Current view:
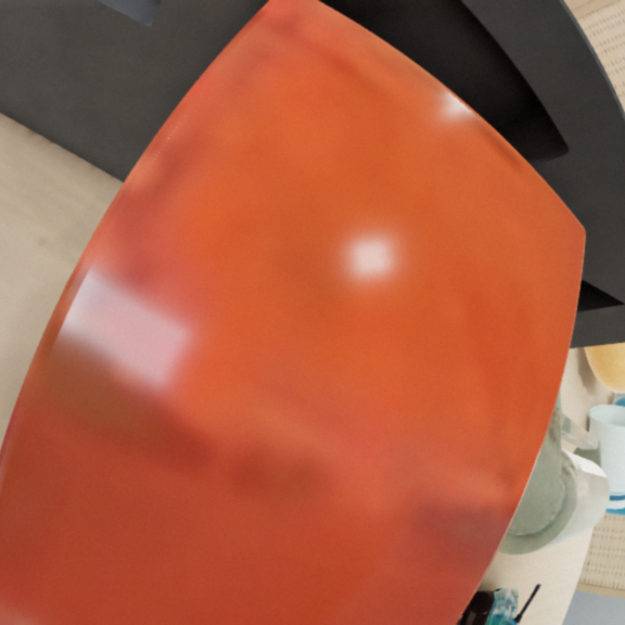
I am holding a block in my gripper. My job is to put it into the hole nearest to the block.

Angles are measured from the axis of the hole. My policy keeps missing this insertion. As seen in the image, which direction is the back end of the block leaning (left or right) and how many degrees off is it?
Left, 6 degrees
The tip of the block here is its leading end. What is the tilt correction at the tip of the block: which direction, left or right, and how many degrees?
Left, 6°
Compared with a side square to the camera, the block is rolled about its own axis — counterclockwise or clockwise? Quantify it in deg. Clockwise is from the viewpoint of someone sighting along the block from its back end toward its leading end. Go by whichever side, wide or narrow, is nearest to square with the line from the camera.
Clockwise, 20°
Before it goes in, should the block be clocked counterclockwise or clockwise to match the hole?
clockwise
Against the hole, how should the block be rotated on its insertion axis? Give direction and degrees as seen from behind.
Clockwise 11°
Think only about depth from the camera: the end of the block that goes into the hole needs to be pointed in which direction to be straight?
Away from the camera
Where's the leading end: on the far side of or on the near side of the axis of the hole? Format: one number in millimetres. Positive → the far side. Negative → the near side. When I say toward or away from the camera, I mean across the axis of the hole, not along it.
-0.4
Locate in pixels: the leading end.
(384, 169)
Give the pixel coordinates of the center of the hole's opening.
(406, 103)
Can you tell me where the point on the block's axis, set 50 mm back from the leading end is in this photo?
(196, 584)
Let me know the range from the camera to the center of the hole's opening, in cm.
5.7 cm
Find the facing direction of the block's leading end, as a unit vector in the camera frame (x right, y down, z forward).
[0.41, -0.89, 0.19]
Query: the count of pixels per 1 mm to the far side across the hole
5.5
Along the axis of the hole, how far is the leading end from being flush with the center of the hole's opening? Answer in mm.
15.0 mm
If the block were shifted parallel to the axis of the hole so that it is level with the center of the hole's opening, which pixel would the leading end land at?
(401, 100)
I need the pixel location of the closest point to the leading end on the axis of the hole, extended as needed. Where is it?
(389, 173)
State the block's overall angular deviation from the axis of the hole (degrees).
10°
